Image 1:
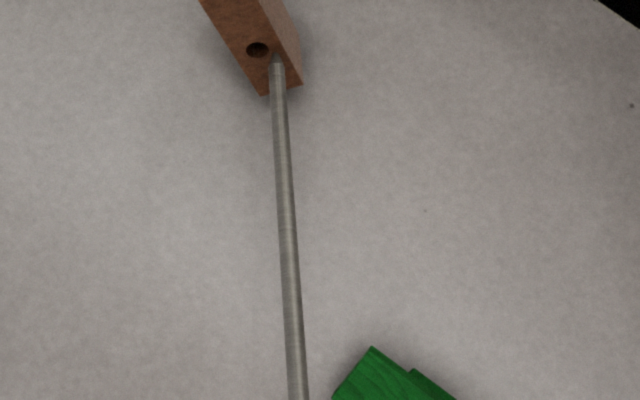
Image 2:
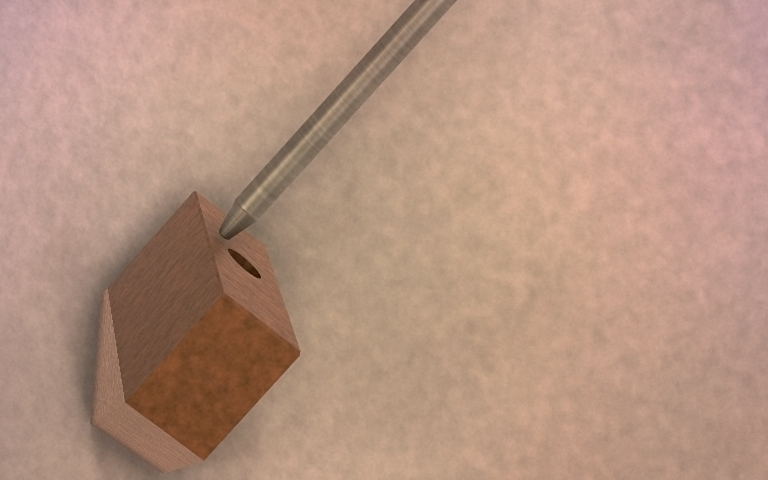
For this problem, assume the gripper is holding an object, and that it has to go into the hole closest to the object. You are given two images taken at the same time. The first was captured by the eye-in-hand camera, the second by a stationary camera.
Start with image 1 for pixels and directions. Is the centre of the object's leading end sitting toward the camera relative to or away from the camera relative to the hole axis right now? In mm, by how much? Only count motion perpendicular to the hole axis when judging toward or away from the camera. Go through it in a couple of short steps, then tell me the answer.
Image 1: leading end at (275, 54), hole at (257, 50)
Image 2: leading end at (223, 235), hole at (244, 263)
Let g be the gap along the axis, d the offset away from image 1's camera, and s the offset to the right in image 1
s ≈ 6.6 mm
In image 1 it looks 1.7 mm out along the axis: 0.74 g + 0.67 d - 0.01 s = 1.7
In image 2 it looks 1.2 mm out along the axis: 0.98 g + 0.2 d = 1.2
Solving: g = 0.9 mm, d = 1.7 mm
Final answer: Away, 1.7 mm
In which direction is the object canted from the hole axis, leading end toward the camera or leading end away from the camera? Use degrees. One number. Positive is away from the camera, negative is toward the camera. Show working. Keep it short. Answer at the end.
If it were straight, the object would be seen about 48° from end-on
It's seen about 47° from end-on
Its rear end leans 48 - 47 = 1° toward the camera, so its leading end points away from the camera
Final answer: 1
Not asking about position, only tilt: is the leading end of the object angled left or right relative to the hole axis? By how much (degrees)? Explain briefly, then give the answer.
Leading end at (275, 54)
50 mm back along its center line: (282, 164)
If it were straight, that would be at (283, 165)
The difference has a component of 0.7 px left
At about 2.94 px/mm, that's 0.7 / 2.94 = 0.2 mm
Its rear end leans asin(0.2 / 50) = 0° that way
Final answer: 0°
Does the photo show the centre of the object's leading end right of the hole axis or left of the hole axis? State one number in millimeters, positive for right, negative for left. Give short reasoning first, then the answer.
Leading end at (275, 54), hole at (257, 50)
Gap along the axis ≈ 0.9 mm
Pushed straight in, it lands at (275, 52)
Its miss has a component of 17.8 px right
Scale that way ≈ 2.68 px/mm
Offset = 17.8 / 2.68 = 6.6 mm
Final answer: 6.6
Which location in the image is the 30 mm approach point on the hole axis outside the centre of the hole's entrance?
(261, 114)
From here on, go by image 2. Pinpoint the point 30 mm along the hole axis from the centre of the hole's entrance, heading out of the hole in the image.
(347, 148)
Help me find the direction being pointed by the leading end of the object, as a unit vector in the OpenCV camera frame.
[-0.67, 0.73, 0.17]
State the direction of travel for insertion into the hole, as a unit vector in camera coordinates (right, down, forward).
[-0.66, 0.73, 0.15]
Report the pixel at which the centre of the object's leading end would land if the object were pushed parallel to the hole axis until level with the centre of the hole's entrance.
(220, 239)
